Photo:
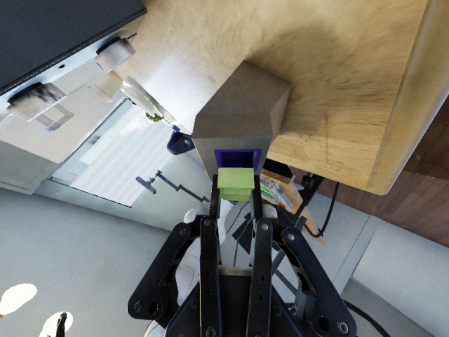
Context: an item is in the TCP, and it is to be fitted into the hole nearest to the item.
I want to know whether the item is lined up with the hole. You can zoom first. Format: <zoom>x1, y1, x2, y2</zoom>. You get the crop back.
<zoom>170, 120, 270, 220</zoom>
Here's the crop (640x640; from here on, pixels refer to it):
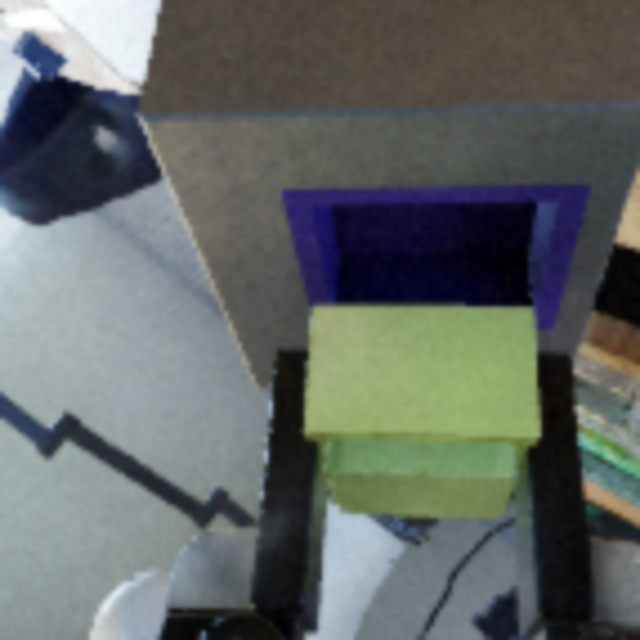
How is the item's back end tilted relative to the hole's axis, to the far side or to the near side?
Far side
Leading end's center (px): (421, 347)
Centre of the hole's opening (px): (433, 268)
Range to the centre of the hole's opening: 14.5 cm
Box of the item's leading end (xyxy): [311, 303, 534, 384]
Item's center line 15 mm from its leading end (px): (420, 439)
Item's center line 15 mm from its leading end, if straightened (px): (421, 437)
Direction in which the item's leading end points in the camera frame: [0.04, -0.91, 0.42]
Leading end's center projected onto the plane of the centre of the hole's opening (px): (421, 274)
